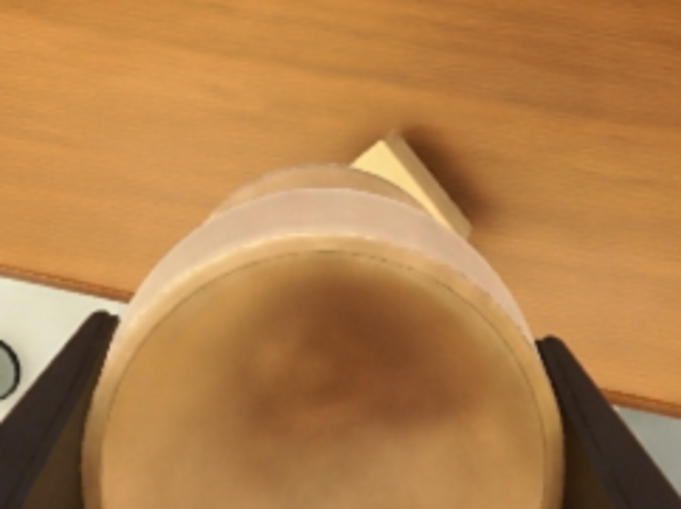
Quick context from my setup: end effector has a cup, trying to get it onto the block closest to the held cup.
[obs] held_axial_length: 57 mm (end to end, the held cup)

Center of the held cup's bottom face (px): [320, 303]

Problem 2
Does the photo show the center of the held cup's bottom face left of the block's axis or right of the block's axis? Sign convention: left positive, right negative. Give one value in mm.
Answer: -10.2

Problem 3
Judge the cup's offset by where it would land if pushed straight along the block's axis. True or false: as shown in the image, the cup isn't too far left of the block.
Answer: True
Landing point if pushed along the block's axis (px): [419, 190]
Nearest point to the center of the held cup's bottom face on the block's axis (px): [253, 361]

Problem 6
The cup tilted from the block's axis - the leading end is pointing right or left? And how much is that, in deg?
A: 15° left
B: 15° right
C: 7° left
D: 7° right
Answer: A

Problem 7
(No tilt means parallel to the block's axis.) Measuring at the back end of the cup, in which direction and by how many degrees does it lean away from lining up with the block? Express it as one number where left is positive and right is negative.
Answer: -15°
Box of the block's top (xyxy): [281, 137, 466, 321]
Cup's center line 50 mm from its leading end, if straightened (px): [196, 446]

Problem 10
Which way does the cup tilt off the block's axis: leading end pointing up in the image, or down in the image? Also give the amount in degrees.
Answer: Down, 1°

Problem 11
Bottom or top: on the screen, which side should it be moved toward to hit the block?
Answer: bottom

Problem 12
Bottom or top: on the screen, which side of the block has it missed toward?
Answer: top
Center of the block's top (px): [372, 230]
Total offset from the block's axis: 13.9 mm
